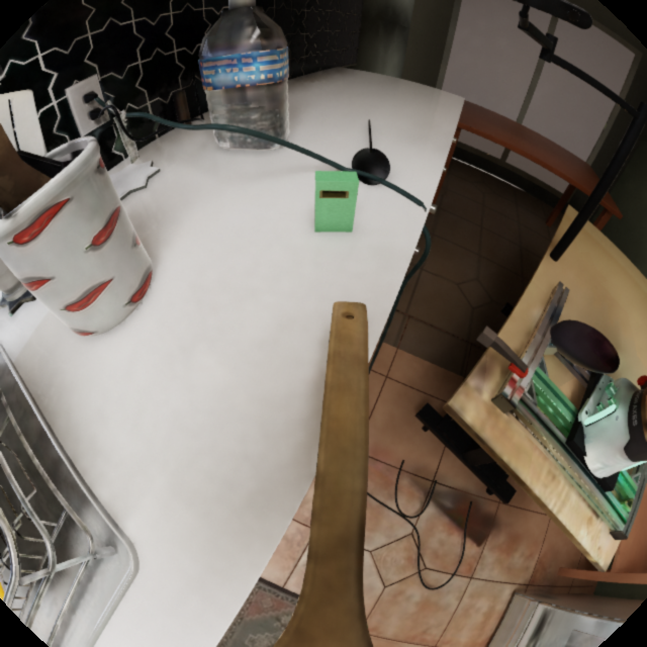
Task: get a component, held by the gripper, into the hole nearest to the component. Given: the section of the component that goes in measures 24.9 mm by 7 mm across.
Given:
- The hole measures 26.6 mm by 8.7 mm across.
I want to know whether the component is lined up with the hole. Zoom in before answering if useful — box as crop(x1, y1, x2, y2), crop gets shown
crop(180, 130, 460, 410)
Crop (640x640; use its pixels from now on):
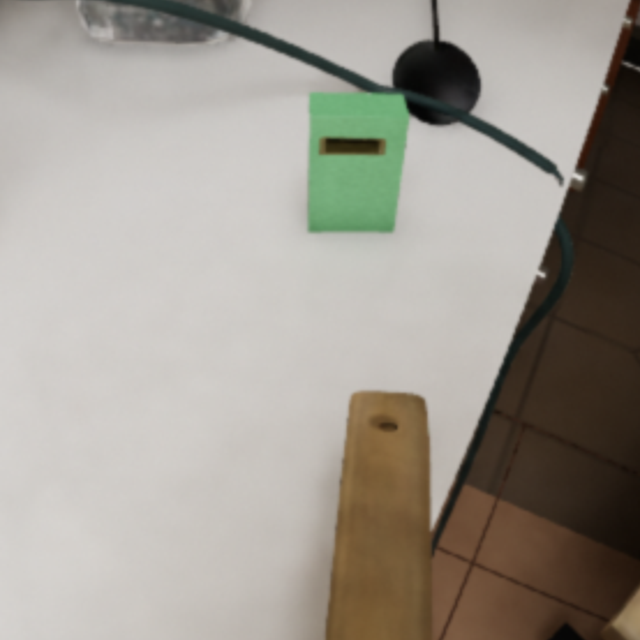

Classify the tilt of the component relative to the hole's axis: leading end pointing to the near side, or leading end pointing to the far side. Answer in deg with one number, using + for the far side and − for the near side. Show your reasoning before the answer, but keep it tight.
If it were straight, the component would be seen about 56° from end-on
It's seen about 29° from end-on
Its rear end leans 56 - 29 = 27° to the near side, so its leading end points to the far side
Answer: 27

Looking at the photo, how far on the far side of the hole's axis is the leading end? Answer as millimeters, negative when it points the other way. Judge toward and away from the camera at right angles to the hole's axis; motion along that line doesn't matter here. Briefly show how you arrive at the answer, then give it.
Leading end at (387, 399), hole at (352, 146)
Gap along the axis ≈ 153.4 mm
Pushed straight in, it lands at (353, 140)
Its miss has a component of 5.9 px to the near side
Scale that way ≈ 1.67 px/mm
Offset = 5.9 / 1.67 = 3.5 mm
Answer: -3.5

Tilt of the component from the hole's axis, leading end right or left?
right

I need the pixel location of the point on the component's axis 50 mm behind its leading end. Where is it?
(384, 491)

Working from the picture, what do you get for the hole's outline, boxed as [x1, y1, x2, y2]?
[325, 138, 380, 153]

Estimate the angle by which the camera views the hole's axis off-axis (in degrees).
34°

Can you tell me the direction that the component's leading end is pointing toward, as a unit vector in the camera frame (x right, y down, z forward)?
[0.09, -0.55, 0.83]
